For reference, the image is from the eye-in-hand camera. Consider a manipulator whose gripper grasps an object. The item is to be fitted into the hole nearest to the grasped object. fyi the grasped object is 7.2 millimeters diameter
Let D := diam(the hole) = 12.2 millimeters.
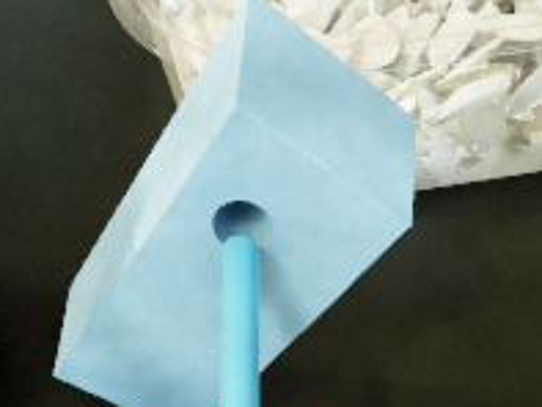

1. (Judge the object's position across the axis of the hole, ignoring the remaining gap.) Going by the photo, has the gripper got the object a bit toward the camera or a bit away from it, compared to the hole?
A bit away from the camera, 2 mm.
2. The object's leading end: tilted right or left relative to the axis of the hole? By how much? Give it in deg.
5 degrees left
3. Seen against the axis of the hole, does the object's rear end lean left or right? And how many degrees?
5 degrees right
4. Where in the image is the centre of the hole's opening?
(242, 227)
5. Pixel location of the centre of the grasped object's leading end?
(241, 247)
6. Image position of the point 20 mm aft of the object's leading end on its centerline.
(240, 329)
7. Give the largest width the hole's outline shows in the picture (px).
62
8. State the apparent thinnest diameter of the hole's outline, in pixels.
50
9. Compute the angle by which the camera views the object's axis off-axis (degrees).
44
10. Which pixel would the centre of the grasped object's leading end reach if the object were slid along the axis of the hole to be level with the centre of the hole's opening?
(242, 235)
